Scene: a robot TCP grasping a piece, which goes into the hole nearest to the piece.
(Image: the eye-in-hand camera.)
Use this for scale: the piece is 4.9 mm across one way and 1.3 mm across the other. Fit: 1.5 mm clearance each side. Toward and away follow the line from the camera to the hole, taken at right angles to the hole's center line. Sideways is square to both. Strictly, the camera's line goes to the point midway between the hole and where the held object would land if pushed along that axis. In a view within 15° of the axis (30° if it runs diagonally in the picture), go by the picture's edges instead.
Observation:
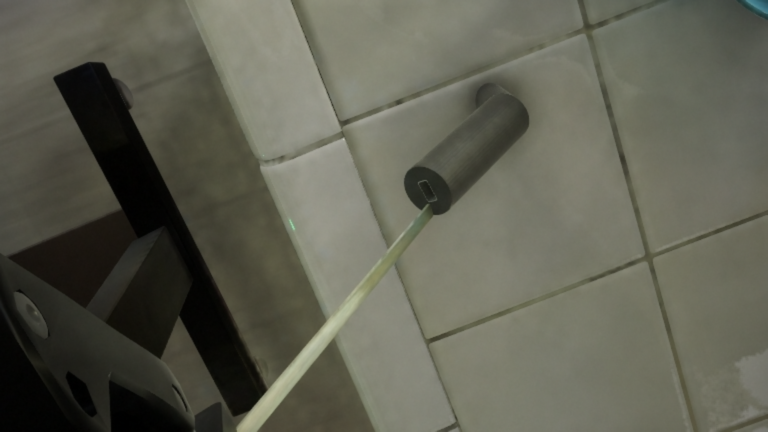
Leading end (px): x=430, y=209
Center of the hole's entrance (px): x=427, y=191
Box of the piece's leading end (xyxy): [426, 203, 433, 216]
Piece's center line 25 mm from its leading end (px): x=402, y=243
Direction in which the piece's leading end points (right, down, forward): [0.41, -0.44, 0.80]
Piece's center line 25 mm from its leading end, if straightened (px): x=391, y=248
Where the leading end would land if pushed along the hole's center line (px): x=432, y=207
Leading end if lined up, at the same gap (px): x=425, y=193
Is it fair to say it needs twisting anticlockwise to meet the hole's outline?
Yes
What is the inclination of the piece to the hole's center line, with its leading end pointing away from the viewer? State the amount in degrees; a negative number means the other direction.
+13
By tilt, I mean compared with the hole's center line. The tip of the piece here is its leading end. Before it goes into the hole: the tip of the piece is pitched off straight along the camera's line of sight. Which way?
Away from the lens
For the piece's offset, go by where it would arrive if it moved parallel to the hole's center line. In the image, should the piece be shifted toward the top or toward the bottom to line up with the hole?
Toward the top
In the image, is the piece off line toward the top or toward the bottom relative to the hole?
Toward the bottom
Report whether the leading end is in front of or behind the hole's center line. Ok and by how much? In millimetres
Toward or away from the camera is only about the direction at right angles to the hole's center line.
4.2 mm behind
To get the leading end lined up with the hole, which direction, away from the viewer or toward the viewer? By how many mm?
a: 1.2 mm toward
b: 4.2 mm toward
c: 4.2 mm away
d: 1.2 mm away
b
